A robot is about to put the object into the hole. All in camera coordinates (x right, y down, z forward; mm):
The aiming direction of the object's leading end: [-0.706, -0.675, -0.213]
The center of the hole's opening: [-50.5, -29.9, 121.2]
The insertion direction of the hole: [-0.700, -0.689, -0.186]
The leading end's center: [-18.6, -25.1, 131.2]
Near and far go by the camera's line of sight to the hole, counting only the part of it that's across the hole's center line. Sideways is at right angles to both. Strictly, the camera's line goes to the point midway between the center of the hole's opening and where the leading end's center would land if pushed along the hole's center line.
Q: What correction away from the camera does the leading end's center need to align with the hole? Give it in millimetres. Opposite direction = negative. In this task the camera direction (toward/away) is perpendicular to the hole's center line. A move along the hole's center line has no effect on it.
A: -4.2

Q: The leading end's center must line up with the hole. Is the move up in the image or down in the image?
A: down

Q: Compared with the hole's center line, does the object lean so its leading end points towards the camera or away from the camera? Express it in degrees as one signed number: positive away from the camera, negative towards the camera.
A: -2

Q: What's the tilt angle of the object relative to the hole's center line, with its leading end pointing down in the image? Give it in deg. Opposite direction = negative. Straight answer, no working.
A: 1
